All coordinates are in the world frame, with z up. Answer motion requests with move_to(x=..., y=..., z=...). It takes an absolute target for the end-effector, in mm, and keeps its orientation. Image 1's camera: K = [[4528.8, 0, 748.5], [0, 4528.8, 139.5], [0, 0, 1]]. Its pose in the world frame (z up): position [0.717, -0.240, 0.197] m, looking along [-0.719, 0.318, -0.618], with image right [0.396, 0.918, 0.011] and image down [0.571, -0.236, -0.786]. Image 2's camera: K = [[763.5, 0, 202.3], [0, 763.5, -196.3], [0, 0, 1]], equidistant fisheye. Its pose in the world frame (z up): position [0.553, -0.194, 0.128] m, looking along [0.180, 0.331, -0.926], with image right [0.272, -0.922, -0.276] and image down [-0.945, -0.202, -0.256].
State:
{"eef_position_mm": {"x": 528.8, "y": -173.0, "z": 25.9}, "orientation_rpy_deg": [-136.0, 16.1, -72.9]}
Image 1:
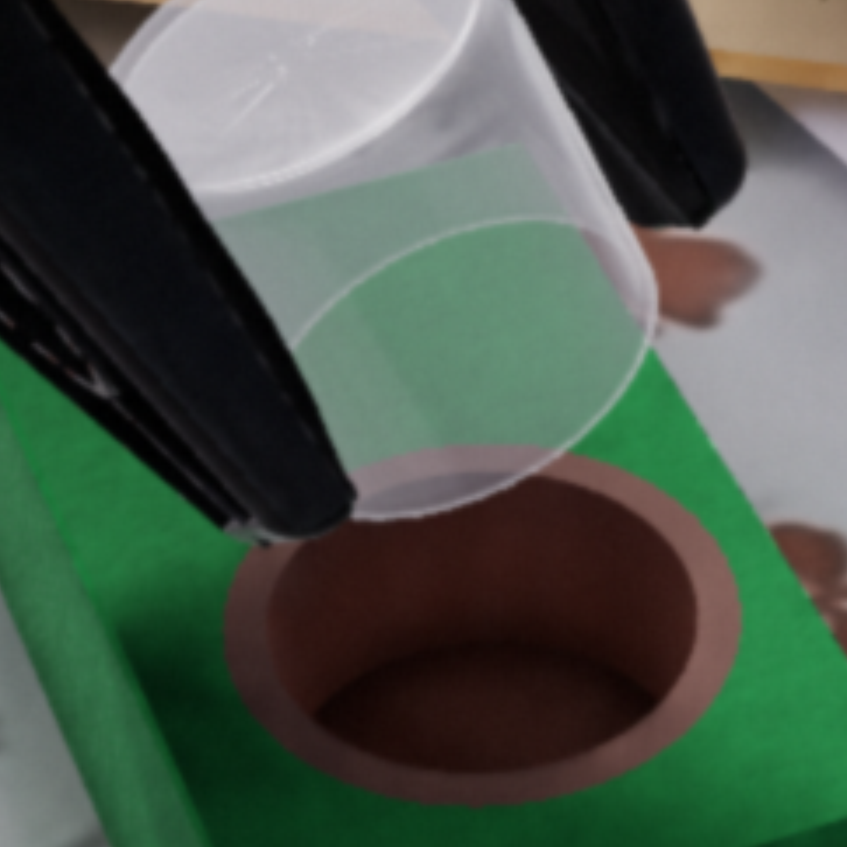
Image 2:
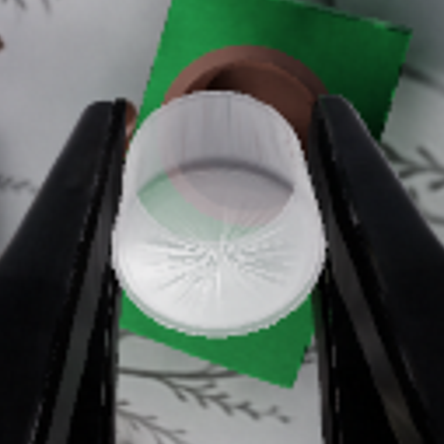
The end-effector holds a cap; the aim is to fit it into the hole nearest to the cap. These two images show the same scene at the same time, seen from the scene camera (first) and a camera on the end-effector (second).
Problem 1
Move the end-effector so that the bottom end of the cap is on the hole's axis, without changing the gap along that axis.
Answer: move_to(x=531.0, y=-172.7, z=25.9)

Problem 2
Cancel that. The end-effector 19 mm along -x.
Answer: move_to(x=509.8, y=-173.0, z=25.9)
